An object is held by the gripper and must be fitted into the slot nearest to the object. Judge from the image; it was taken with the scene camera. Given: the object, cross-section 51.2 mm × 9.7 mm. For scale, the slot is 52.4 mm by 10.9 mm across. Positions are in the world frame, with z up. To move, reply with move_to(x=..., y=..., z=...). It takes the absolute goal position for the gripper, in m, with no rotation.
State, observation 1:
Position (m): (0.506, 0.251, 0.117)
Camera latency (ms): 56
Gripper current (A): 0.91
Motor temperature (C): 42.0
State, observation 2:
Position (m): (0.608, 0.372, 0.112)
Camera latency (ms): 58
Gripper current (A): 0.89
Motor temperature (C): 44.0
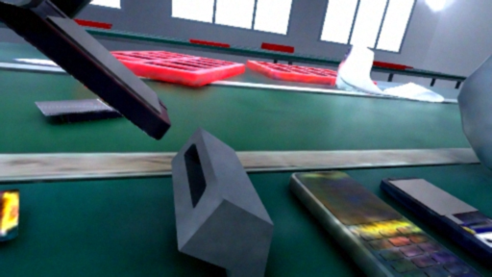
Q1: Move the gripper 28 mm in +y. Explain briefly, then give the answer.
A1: Now at (0.608, 0.372, 0.112)
Move by (0.000, 0.028, 0.000)
x: 0.608 + 0.000 = 0.608
y: 0.372 + 0.028 = 0.400
z: 0.112 + 0.000 = 0.112
So: move_to(x=0.608, y=0.400, z=0.112)
